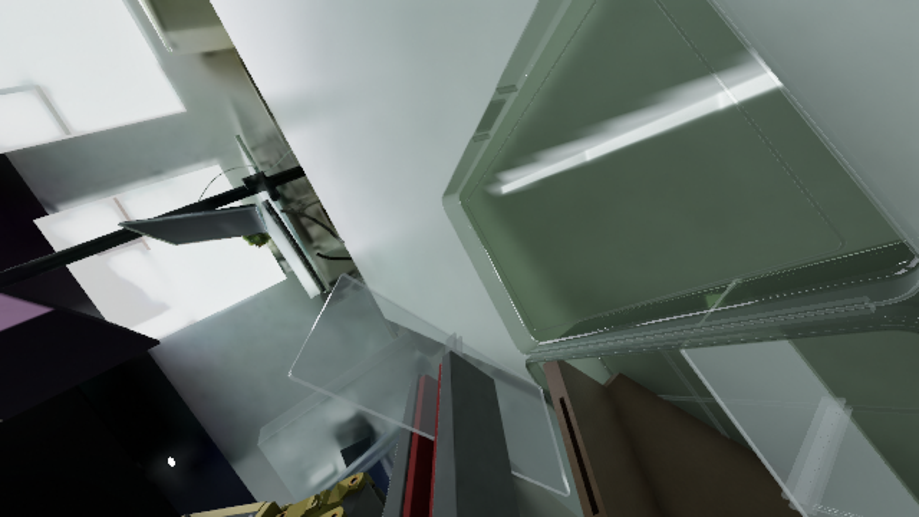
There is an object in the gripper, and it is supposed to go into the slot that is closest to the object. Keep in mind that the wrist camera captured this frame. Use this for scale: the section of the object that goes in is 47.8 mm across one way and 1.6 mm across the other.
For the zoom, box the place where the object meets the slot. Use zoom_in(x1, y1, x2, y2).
zoom_in(250, 47, 720, 517)
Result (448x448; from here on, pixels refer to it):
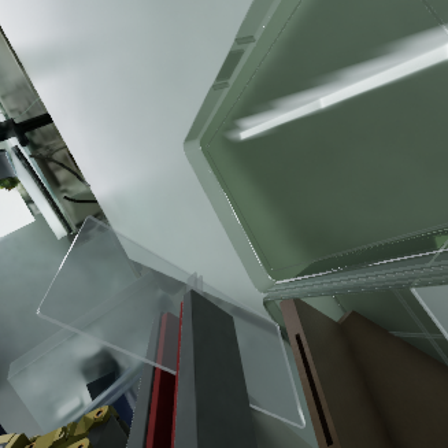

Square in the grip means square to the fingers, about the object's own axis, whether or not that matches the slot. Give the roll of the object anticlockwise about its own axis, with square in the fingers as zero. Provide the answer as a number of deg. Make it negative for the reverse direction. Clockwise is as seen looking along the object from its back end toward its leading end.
1

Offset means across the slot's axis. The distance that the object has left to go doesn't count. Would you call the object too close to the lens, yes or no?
No

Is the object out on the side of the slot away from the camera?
Yes

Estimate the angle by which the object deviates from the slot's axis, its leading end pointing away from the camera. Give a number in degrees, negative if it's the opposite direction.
0
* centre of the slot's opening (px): x=311, y=381
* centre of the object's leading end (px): x=289, y=369
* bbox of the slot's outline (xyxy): [294, 332, 333, 446]
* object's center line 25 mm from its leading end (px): x=249, y=348
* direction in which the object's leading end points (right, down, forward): [0.77, 0.53, 0.34]
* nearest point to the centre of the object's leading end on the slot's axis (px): x=293, y=372
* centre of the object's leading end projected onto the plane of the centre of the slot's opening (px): x=306, y=377
